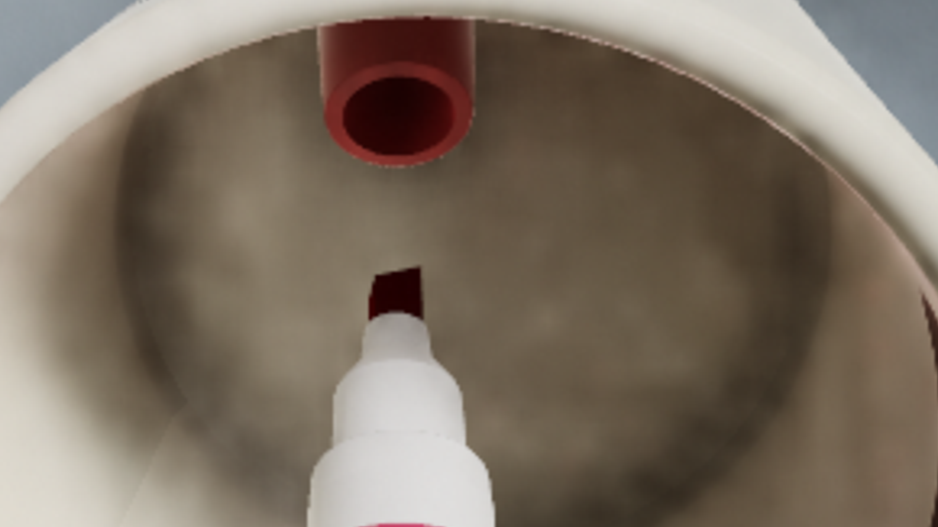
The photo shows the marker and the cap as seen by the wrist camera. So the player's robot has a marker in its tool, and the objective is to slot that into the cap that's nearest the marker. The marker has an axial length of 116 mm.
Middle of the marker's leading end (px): (400, 275)
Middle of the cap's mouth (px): (398, 117)
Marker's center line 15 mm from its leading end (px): (403, 396)
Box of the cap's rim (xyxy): [342, 76, 455, 155]
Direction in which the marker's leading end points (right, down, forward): [0.06, -0.72, 0.70]
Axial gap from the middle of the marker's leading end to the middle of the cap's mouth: 24.3 mm
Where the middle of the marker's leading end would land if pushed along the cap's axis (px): (393, 105)
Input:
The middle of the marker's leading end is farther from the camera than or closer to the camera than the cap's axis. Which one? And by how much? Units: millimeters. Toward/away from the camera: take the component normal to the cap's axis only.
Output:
1.8 mm closer
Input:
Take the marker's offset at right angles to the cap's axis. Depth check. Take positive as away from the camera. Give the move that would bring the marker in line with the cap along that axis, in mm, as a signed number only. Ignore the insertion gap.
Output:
+1.8
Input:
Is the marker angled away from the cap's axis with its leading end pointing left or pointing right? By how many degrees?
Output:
0 deg
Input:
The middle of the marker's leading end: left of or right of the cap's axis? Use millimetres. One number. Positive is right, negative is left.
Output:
-0.5
